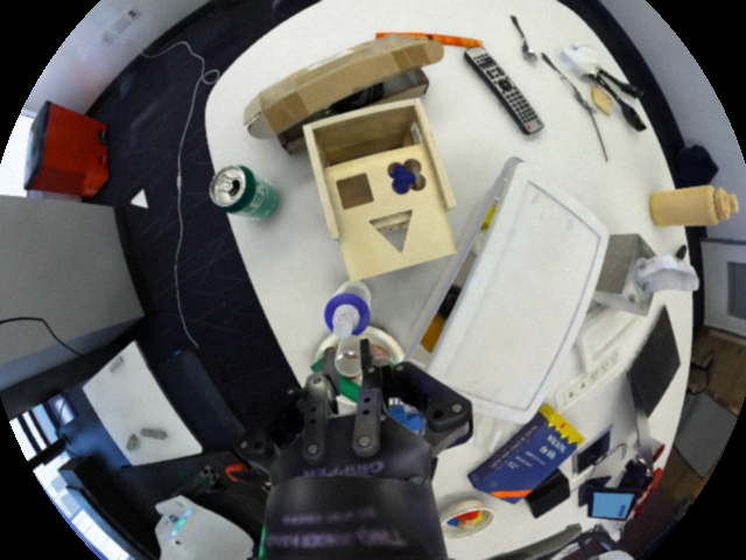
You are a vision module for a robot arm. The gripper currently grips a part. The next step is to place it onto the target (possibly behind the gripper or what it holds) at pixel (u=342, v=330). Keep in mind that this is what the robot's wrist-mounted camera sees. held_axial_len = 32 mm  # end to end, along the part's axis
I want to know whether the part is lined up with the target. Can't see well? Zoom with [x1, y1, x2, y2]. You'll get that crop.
[270, 270, 390, 390]
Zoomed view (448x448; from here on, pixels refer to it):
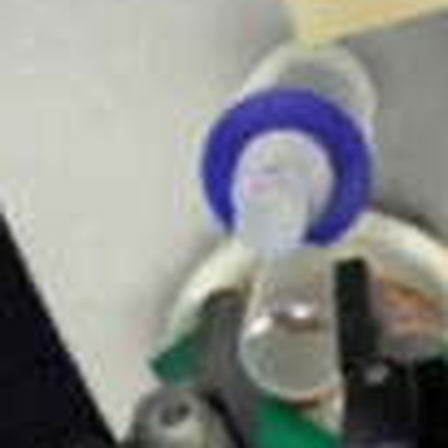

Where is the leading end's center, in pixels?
(306, 291)

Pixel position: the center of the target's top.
(269, 226)

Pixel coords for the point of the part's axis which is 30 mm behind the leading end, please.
(295, 348)

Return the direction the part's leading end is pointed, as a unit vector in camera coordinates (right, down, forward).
[0.00, -0.14, 0.99]

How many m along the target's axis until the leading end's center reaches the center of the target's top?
Hard to tell at this size: roughly 0.0120 to 0.0380 m. A closer look would settle it.

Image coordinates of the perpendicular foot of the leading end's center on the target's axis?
(260, 248)

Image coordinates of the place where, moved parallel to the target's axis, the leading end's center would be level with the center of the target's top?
(311, 266)

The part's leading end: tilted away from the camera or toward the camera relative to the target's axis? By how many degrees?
Toward, 2°

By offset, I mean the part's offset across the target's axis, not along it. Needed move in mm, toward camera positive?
7.2 mm
